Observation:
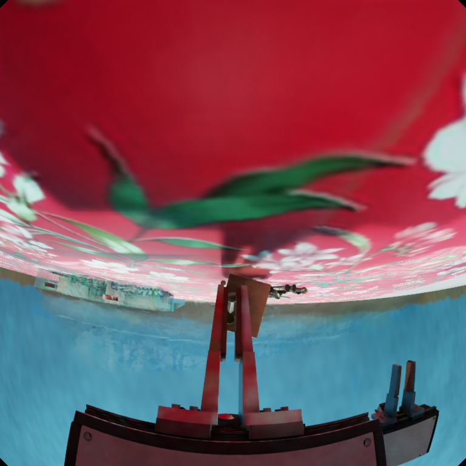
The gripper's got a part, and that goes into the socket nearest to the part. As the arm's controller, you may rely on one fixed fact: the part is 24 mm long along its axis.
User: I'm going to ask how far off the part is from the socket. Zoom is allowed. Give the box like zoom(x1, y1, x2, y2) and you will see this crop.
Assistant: zoom(170, 250, 270, 350)
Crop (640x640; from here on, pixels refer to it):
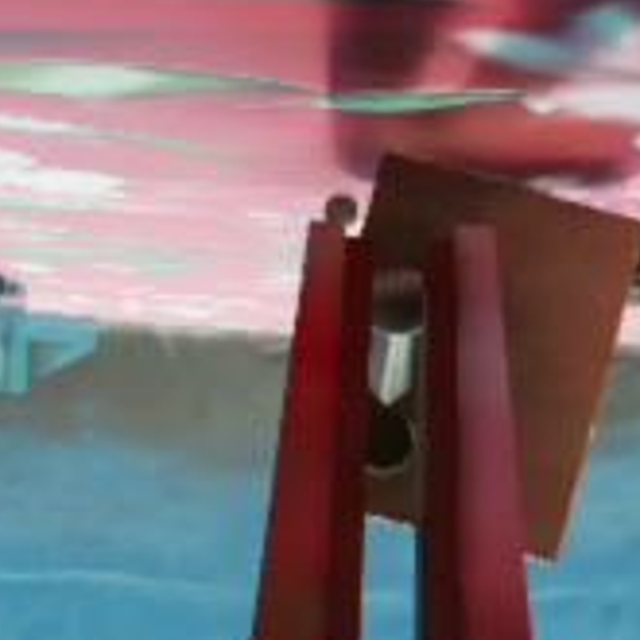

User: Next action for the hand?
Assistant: Swing the part's back end 2 degrees to the left and 26 degrees toward the bottom of the picture, pivoting on its leading end. Shift the part 4.8 mm toward the bottom of the picture. Then slide it straight in.

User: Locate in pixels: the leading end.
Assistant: (386, 402)

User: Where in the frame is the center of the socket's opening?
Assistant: (383, 443)

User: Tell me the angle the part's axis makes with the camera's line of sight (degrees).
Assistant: 26

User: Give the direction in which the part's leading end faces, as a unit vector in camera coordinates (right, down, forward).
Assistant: [-0.05, 0.73, 0.68]

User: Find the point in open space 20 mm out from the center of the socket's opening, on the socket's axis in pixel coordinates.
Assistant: (384, 449)

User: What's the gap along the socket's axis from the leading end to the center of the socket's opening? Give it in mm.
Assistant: Can't tell exactly from nearly end-on: about 0 to 9 mm. A side view would settle it.

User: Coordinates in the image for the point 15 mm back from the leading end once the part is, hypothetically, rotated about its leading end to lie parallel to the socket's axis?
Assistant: (387, 403)

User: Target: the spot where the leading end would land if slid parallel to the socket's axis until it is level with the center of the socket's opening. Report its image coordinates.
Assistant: (386, 402)

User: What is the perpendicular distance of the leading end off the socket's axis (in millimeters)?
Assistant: 4.8
